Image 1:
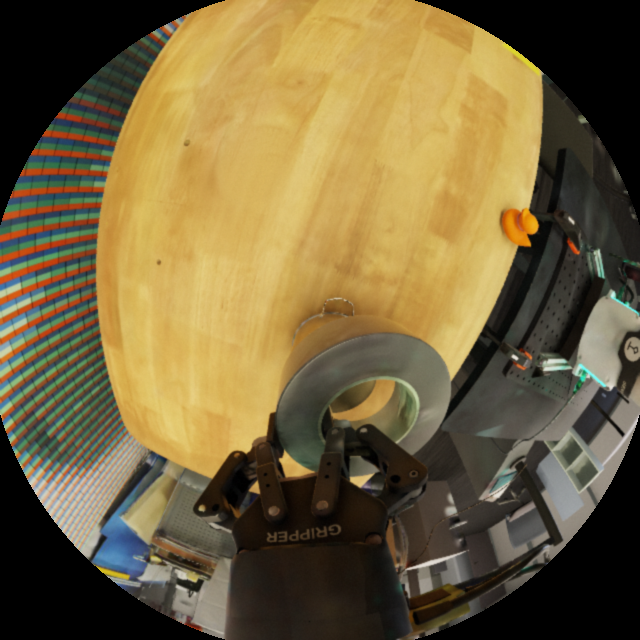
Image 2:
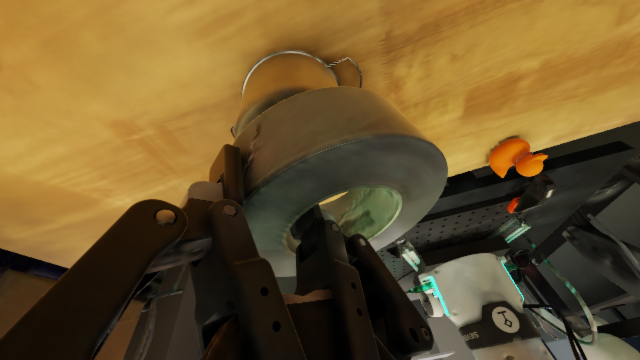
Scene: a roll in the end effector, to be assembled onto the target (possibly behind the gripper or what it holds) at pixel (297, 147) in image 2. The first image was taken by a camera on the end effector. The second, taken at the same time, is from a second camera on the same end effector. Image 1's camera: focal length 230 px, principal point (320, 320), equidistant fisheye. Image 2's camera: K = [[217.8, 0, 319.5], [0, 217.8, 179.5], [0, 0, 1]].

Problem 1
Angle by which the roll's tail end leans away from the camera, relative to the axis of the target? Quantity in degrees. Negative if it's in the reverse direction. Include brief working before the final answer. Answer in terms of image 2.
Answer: Leading end at (322, 176)
30 mm back along its center line: (335, 207)
If it were straight, that would be at (328, 207)
The difference has a component of 1.1 px away from the camera
At about 0.86 px/mm, that's 1.1 / 0.86 = 1.3 mm
Its tail end leans asin(1.3 / 30) = 2° that way, so its leading end points towards the camera
Answer: 2
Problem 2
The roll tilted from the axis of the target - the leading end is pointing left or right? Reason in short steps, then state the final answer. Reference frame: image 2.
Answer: Leading end at (322, 176)
30 mm back along its center line: (335, 207)
If it were straight, that would be at (328, 207)
The difference has a component of 7.3 px right
At about 1.46 px/mm, that's 7.3 / 1.46 = 5.0 mm
Its tail end leans asin(5.0 / 30) = 10° that way, so its leading end points left
Answer: left
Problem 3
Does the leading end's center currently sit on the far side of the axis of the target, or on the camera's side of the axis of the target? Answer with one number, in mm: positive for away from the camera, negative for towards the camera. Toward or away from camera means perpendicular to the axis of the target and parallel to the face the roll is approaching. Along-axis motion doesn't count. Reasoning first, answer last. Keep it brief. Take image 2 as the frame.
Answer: Image 2: leading end at (322, 176), target at (297, 147)
Image 1: leading end at (357, 389), target at (330, 382)
Let g be the gap along the axis, d the offset away from image 2's camera, and s the offset to the right in image 2
s ≈ 15.6 mm
In image 2 it looks 23.3 mm out along the axis: 0.61 g + 0.79 d - 0.06 s = 23.3
In image 1 it looks 23.8 mm across the axis (right is positive): 0.83 d + 0.56 s = 23.8
Solving: g = 16.2 mm, d = 18.1 mm
Answer: 18.1
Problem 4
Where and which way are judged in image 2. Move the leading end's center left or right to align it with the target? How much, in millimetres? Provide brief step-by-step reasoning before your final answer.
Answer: Leading end at (322, 176), target at (297, 147)
Gap along the axis ≈ 16.2 mm
Pushed straight on, it lands at (319, 162)
Its miss has a component of 19.7 px right
Scale that way ≈ 1.26 px/mm
Offset = 19.7 / 1.26 = 15.6 mm
Answer: left, 15.6 mm
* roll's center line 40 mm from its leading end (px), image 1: (368, 416)
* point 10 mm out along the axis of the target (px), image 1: (330, 388)
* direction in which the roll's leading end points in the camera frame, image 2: [-0.30, -0.71, 0.63]
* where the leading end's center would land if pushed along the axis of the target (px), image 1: (355, 379)
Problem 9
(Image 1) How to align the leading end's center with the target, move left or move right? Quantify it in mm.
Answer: left, 23.9 mm
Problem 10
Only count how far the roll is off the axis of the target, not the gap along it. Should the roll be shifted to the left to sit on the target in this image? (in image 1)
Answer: Yes
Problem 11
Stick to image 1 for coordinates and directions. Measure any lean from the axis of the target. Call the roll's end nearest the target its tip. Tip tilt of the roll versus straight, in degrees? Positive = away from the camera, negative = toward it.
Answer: +6°
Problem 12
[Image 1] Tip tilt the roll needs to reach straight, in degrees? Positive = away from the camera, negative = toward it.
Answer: -6°
